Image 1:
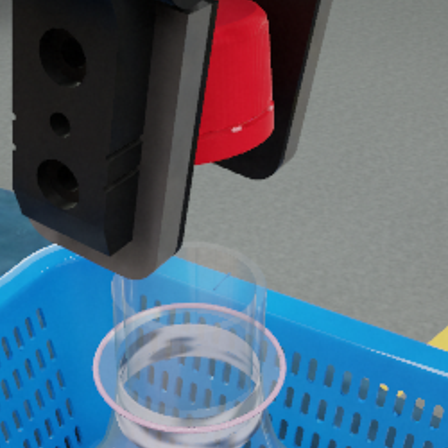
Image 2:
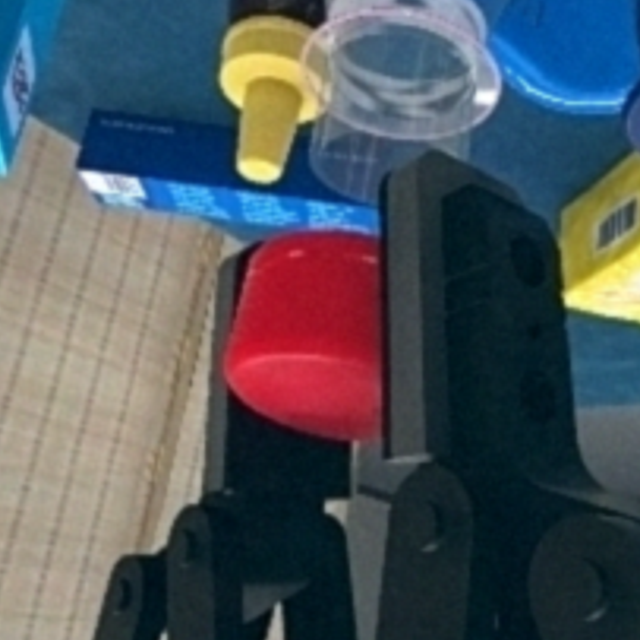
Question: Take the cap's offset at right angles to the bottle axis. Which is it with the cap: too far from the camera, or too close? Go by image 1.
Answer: Too far from the camera, 6 mm.
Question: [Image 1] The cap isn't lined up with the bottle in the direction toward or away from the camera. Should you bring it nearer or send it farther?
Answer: Nearer
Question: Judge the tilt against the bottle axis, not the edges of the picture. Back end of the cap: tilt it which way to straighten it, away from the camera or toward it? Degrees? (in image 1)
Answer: Toward the camera, 8°
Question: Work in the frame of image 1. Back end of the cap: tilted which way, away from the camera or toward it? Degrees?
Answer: Away from the camera, 8°
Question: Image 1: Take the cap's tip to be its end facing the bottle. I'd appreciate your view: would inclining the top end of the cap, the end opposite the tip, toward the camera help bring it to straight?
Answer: Yes
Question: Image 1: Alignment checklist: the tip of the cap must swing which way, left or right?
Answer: left
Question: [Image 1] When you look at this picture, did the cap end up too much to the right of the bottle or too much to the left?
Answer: left
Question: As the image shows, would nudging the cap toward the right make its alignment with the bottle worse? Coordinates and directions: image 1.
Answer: No
